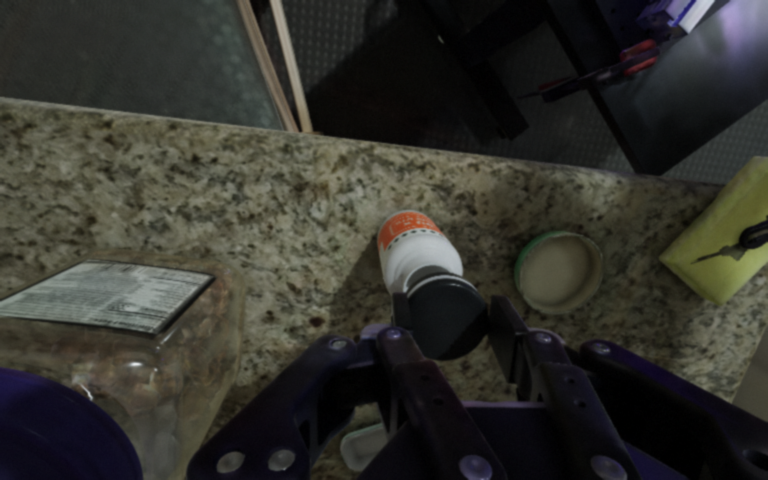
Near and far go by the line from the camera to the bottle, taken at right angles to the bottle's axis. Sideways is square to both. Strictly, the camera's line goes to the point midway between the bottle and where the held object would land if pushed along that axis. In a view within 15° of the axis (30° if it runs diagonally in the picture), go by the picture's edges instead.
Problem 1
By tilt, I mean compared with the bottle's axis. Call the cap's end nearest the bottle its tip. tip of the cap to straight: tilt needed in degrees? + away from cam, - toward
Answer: -4°

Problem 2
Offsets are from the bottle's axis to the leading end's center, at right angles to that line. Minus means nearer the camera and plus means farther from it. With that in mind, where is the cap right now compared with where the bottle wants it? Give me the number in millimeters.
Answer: -1.9 mm

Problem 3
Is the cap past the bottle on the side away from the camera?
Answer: No

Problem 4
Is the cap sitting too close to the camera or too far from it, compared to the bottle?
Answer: Too close
